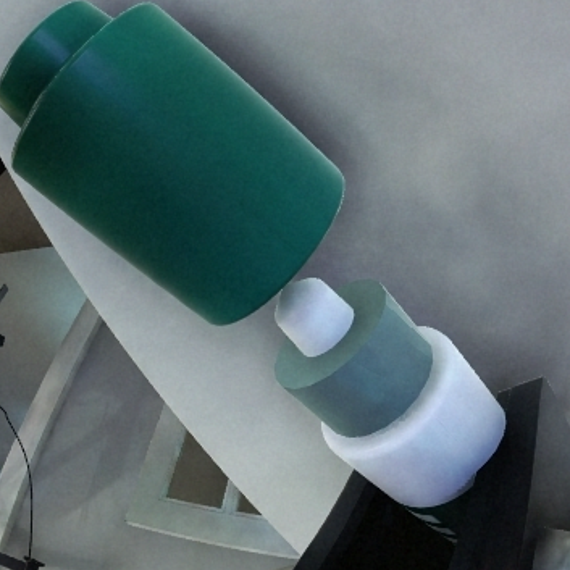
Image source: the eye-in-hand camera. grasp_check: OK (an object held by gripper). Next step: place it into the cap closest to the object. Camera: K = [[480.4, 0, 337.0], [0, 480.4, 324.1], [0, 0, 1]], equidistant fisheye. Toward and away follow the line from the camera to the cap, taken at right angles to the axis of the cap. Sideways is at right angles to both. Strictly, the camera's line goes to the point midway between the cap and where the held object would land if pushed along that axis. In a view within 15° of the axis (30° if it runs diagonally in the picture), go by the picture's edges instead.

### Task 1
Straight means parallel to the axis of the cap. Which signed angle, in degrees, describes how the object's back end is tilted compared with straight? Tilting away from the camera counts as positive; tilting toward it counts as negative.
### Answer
-4°
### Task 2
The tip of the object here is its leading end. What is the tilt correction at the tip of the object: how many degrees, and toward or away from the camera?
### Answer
4° toward the camera
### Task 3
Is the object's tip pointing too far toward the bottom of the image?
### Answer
No
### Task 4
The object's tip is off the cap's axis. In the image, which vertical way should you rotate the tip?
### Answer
Down
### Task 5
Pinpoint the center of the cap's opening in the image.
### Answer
[272, 244]
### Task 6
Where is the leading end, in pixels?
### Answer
[283, 285]
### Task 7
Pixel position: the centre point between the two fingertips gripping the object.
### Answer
[485, 450]
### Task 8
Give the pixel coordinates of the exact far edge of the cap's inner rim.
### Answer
[251, 230]
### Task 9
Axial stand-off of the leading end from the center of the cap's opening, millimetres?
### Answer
3 mm
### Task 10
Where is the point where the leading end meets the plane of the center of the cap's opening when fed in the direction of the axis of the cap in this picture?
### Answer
[257, 264]
